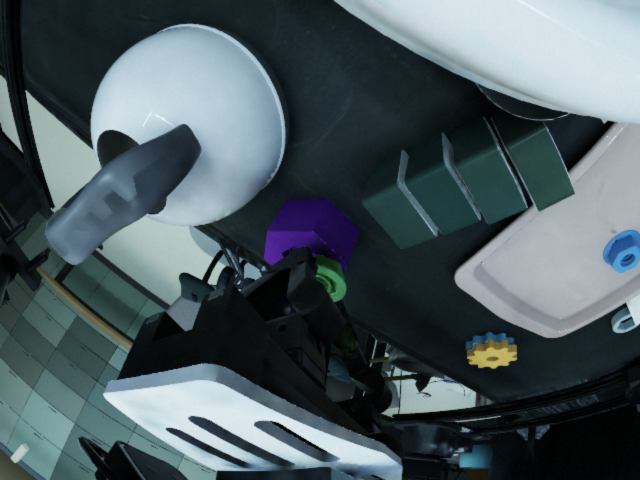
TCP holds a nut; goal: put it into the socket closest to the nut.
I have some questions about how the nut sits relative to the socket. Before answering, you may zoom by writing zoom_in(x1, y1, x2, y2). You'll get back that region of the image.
zoom_in(230, 200, 400, 370)
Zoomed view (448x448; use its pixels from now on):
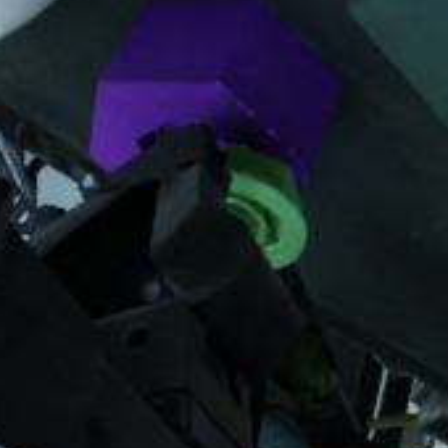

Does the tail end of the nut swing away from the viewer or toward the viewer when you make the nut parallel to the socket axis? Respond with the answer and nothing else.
away

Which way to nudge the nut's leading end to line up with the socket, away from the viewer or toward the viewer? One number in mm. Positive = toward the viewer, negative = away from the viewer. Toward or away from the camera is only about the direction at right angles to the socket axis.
-10.2

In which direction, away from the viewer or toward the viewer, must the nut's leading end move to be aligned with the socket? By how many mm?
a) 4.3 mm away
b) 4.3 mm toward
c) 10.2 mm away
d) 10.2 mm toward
c
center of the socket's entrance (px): [191, 163]
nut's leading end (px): [248, 184]
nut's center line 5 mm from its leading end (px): [242, 199]
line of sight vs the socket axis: 55°
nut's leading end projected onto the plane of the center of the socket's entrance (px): [256, 164]
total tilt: 5°
